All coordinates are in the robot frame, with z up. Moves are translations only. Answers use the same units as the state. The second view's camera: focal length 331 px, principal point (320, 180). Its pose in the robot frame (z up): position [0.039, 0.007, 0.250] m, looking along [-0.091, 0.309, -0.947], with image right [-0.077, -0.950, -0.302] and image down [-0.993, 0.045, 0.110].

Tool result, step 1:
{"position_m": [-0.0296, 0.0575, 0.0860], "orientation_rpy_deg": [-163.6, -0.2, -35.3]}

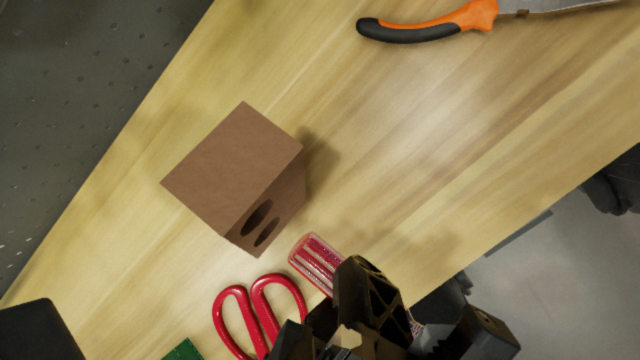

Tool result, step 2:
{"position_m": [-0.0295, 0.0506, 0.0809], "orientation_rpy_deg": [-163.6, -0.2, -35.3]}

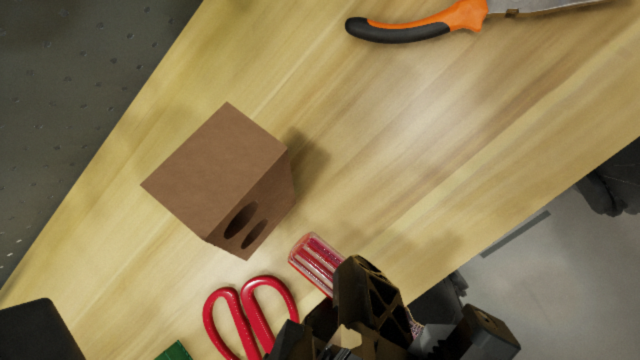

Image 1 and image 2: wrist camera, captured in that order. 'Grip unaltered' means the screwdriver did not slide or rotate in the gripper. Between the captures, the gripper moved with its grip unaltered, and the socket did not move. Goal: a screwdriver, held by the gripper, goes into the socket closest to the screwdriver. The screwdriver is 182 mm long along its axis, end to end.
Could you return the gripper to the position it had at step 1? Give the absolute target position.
[-0.0296, 0.0575, 0.0860]
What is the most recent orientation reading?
[-163.6, -0.2, -35.3]
